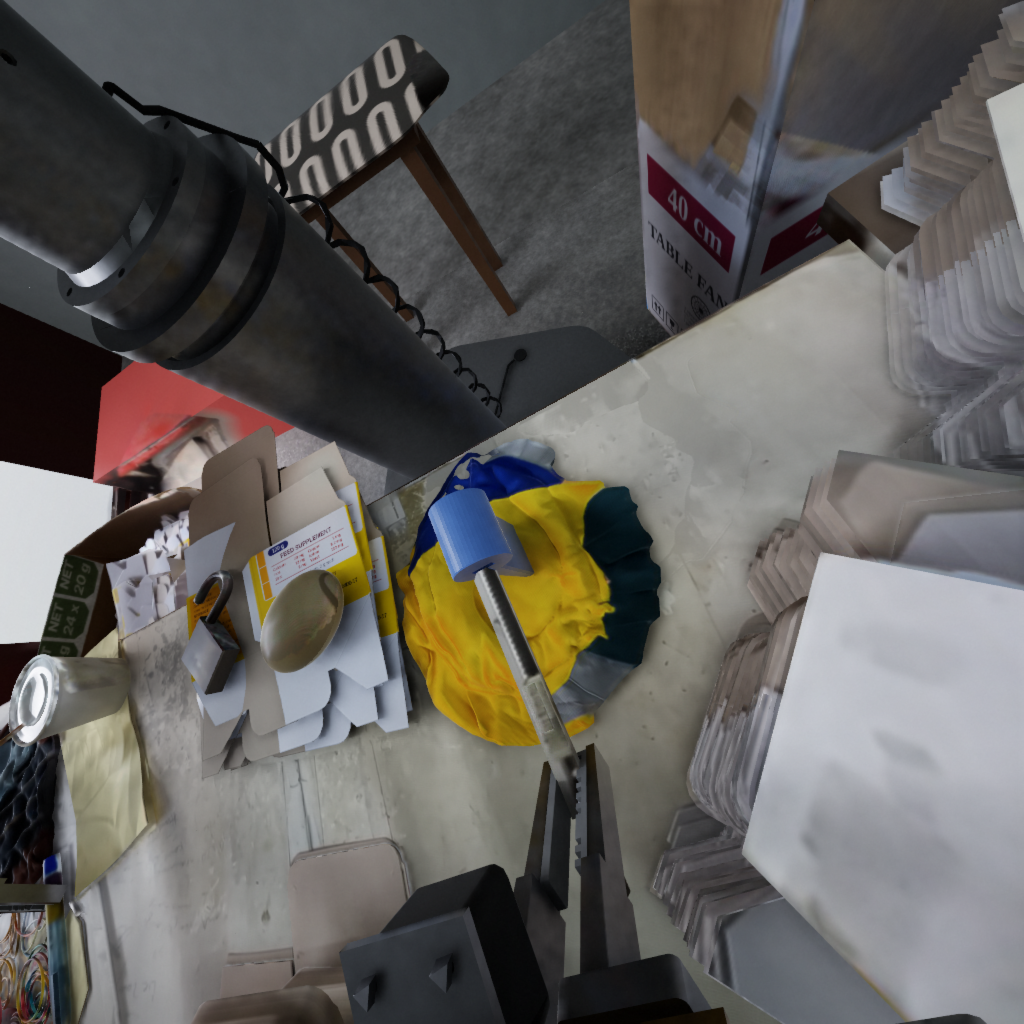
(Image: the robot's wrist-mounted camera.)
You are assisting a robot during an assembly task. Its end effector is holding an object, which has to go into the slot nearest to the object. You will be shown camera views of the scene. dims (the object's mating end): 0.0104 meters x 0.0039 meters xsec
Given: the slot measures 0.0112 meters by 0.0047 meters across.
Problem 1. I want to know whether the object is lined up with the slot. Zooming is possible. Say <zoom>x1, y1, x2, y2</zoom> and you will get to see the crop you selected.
<zoom>420, 530, 540, 650</zoom>
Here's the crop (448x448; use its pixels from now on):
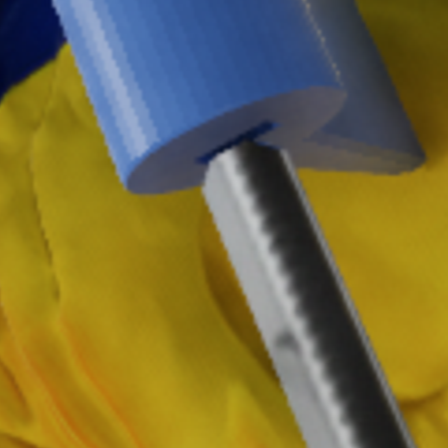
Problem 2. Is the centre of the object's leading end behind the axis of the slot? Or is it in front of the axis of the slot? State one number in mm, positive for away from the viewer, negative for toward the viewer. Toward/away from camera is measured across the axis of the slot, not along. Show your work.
Leading end at (236, 150), slot at (237, 142)
Gap along the axis ≈ 2.8 mm
Pushed straight in, it lands at (227, 129)
Its miss has a component of 16.0 px toward the viewer
Scale that way ≈ 2.12 px/mm
Offset = 16.0 / 2.12 = 7.5 mm
Answer: -7.5
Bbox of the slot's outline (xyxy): [192, 120, 282, 163]
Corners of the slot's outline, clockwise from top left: (192, 161), (266, 120), (282, 123), (209, 163)
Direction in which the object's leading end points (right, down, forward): [-0.41, -0.85, 0.33]
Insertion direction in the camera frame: [-0.39, -0.85, 0.35]
